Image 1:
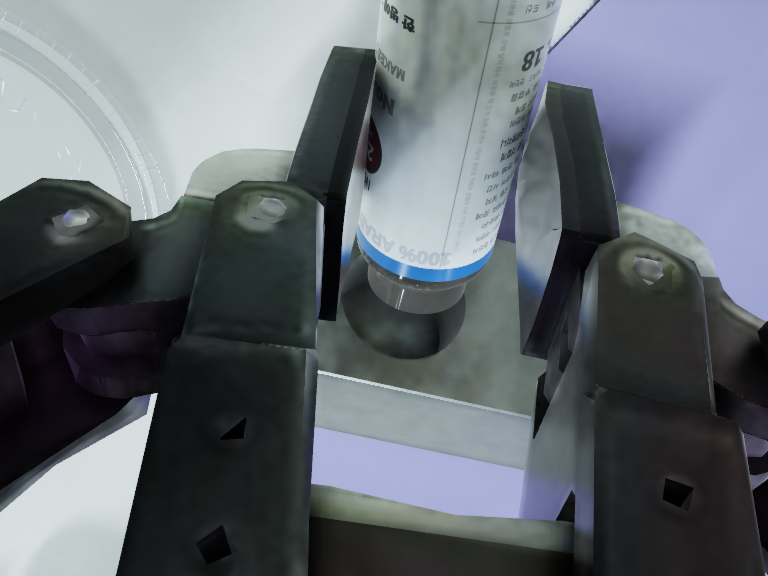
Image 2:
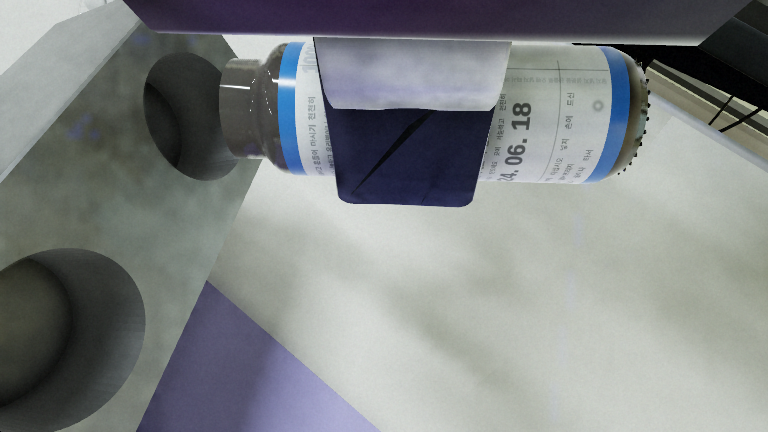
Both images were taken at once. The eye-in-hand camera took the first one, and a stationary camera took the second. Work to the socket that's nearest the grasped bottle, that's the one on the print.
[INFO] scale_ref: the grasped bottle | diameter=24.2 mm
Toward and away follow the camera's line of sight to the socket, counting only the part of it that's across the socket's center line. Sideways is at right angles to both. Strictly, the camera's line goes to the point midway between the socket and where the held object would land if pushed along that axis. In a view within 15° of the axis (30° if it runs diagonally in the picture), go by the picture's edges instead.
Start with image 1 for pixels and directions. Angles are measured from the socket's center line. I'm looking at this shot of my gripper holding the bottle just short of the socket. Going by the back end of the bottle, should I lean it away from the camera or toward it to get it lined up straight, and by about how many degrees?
Toward the camera, 17°
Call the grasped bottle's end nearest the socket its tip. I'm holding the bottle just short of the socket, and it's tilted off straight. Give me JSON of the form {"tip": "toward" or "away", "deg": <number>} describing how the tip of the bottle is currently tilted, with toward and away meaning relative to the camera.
{"tip": "toward", "deg": 17}
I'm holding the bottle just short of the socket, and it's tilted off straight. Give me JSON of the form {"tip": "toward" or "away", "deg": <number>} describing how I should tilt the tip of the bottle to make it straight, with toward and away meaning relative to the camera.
{"tip": "away", "deg": 17}
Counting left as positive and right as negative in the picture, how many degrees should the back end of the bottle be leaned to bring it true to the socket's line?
-14°
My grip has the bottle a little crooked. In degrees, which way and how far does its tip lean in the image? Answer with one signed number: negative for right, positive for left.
-14°
